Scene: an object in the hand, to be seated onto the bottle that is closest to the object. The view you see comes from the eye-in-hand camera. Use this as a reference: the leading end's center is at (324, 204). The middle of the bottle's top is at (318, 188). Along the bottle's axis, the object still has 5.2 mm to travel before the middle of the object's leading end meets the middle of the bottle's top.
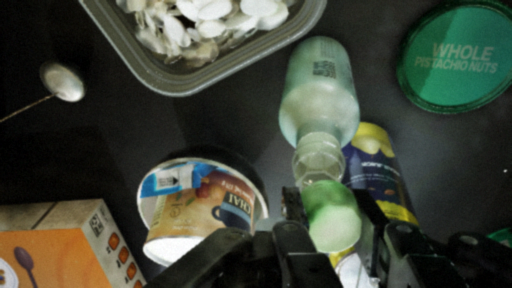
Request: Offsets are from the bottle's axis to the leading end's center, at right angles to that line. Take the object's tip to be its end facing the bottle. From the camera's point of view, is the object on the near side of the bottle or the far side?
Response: The far side.
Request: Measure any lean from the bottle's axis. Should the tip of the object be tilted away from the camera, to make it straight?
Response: No
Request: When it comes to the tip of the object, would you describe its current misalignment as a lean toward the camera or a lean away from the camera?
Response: Away
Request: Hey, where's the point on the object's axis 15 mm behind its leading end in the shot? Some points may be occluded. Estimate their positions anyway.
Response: (331, 224)
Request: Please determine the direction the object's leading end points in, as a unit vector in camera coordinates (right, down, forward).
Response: [-0.01, -0.39, 0.92]
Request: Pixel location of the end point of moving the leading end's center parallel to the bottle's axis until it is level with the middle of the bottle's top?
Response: (324, 197)
